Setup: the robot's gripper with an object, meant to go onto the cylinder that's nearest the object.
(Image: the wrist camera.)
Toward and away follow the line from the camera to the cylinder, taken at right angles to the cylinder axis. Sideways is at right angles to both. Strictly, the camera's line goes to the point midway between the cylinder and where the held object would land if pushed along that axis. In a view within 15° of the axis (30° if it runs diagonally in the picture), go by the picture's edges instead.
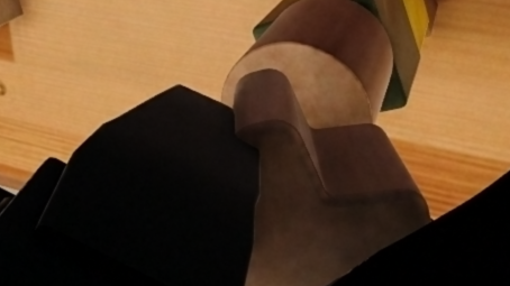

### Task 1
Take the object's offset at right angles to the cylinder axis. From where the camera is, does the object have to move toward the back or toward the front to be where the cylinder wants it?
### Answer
back
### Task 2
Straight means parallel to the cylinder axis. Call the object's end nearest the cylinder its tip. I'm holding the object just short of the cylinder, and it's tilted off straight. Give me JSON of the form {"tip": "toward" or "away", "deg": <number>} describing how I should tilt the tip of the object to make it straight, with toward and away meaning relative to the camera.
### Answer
{"tip": "toward", "deg": 17}
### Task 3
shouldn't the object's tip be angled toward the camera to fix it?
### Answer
yes
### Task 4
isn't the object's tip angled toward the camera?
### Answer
no
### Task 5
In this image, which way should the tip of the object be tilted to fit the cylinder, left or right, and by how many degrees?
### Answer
Right, 13 degrees
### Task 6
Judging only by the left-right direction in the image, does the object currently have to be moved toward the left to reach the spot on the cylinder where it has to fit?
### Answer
Yes
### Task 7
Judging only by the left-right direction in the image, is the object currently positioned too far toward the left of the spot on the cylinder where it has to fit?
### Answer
No
